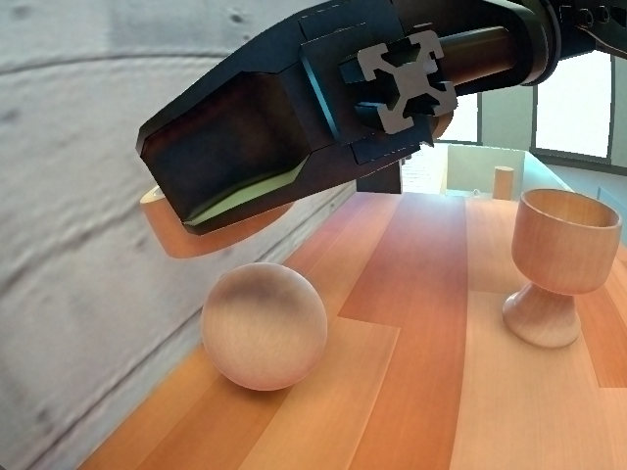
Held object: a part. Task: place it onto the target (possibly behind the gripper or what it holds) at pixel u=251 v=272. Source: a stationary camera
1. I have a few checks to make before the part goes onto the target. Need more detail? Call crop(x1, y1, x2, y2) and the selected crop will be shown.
crop(100, 90, 350, 340)
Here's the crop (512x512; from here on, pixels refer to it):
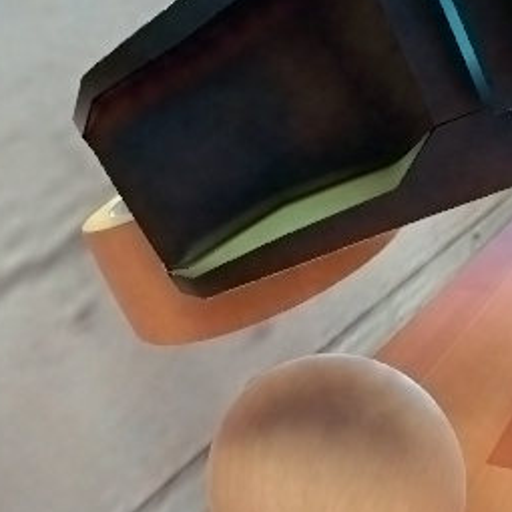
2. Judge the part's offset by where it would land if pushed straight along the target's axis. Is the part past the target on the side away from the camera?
Yes
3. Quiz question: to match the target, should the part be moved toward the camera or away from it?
Toward it
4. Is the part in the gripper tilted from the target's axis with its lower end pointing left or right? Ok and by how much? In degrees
13 deg right
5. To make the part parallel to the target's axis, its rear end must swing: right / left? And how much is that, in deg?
13 deg right
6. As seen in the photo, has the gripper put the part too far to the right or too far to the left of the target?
It has put it too far to the left.
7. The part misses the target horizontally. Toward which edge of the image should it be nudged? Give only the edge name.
right
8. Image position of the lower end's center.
[266, 260]
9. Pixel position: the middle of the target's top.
[310, 374]
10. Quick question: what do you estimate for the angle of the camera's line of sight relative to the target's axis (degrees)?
61
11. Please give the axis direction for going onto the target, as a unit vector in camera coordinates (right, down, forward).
[0.08, 0.91, 0.41]
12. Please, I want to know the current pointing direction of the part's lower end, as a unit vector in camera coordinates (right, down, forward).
[0.31, 0.85, 0.43]
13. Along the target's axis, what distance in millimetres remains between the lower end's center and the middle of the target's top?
16 mm
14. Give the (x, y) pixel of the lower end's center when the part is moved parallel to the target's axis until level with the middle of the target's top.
[287, 363]
